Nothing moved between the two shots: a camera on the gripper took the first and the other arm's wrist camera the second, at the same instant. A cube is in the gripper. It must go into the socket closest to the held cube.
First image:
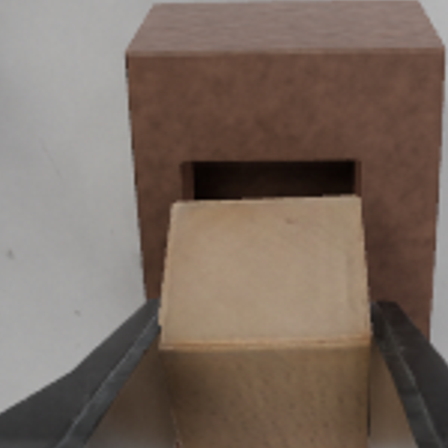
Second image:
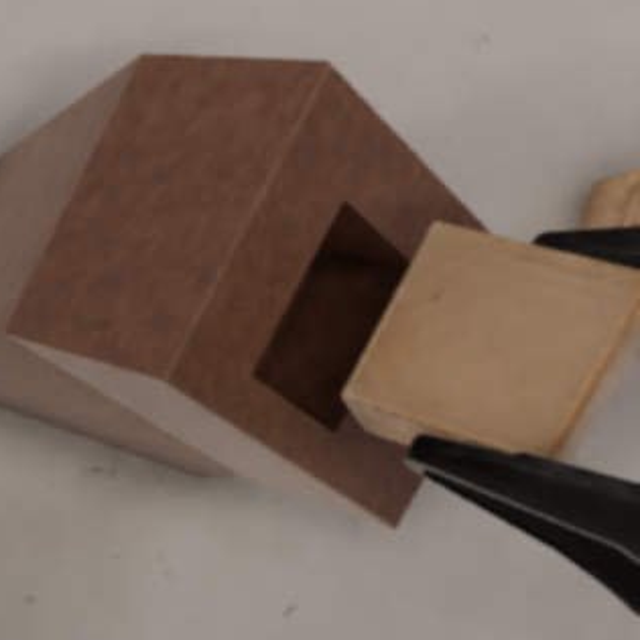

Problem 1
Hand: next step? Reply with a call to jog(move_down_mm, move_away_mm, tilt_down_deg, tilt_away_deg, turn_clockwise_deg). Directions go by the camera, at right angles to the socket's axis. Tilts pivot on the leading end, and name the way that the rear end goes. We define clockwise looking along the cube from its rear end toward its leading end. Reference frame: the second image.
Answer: jog(0.5, 1.9, -4, -18, 2)
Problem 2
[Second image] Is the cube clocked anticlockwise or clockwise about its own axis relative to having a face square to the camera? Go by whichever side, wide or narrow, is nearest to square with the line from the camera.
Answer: Clockwise
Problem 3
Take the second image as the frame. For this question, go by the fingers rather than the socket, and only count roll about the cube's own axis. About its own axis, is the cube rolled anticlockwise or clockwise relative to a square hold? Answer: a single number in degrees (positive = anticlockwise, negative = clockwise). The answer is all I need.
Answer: 1
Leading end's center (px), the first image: (270, 260)
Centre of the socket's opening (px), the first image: (272, 240)
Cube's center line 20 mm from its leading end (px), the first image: (269, 353)
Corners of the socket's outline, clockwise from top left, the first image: (179, 161), (361, 159), (358, 313), (190, 314)
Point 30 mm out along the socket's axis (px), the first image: (269, 330)
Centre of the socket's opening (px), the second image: (339, 322)
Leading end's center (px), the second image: (395, 331)
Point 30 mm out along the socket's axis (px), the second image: (519, 361)
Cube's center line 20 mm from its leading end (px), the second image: (529, 371)
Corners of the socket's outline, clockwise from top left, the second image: (344, 199), (423, 273), (335, 433), (250, 375)
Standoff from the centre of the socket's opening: 11.0 mm
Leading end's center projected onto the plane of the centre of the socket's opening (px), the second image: (334, 318)
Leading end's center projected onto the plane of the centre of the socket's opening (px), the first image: (272, 231)
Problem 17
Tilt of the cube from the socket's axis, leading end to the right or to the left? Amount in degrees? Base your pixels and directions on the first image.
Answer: 1° left
